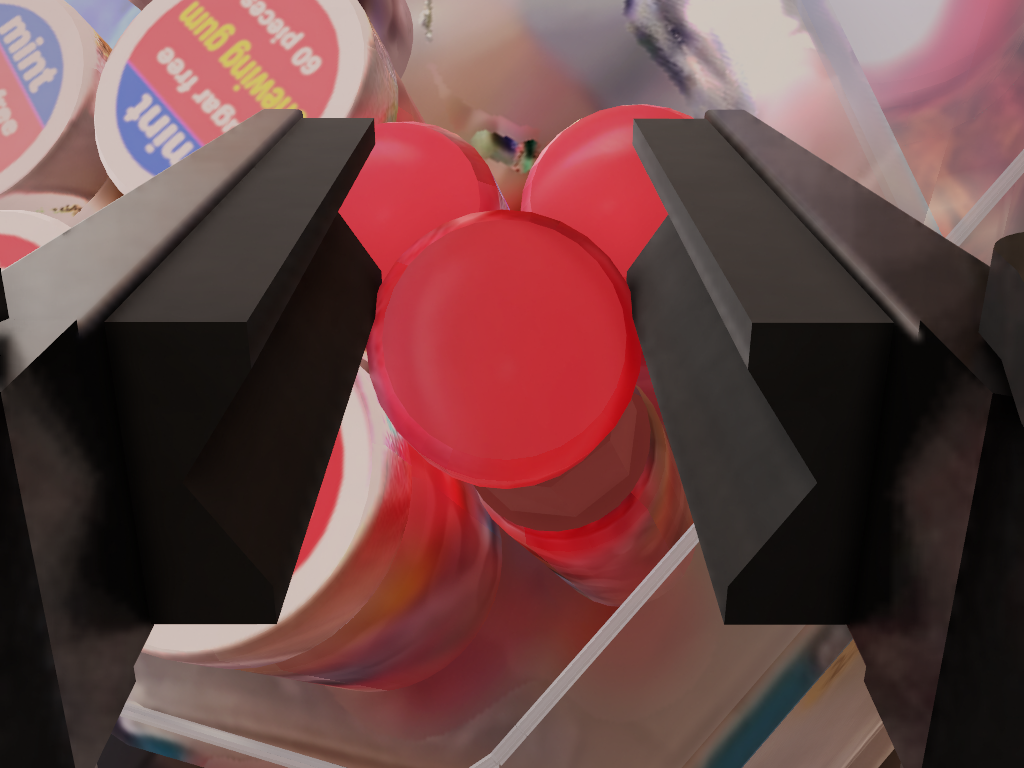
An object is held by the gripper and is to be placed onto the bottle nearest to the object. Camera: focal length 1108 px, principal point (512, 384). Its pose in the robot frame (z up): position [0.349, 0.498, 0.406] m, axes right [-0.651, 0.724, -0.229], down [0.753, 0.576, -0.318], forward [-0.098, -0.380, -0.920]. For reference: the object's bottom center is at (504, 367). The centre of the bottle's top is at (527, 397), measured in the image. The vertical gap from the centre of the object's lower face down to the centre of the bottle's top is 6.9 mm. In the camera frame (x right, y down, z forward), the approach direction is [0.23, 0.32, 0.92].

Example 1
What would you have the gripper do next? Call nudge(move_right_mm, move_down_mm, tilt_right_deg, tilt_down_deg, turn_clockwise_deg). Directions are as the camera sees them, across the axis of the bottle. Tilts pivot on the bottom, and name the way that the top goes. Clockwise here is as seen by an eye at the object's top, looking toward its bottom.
nudge(1.3, 1.7, -13, -11, 0)
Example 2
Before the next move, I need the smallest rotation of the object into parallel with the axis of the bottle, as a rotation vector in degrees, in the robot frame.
[17, 1, 0]
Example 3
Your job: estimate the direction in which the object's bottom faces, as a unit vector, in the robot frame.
[0.01, -0.30, -0.95]
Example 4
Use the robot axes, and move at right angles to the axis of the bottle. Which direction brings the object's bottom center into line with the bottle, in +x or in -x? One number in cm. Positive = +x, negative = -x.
0.04
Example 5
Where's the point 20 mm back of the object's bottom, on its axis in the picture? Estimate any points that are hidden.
(504, 336)
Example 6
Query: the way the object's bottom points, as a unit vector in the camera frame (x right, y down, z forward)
[-0.01, 0.14, 0.99]
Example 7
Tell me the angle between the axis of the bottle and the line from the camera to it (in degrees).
22 degrees
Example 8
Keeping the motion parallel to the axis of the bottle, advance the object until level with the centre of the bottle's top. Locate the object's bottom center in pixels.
(517, 385)
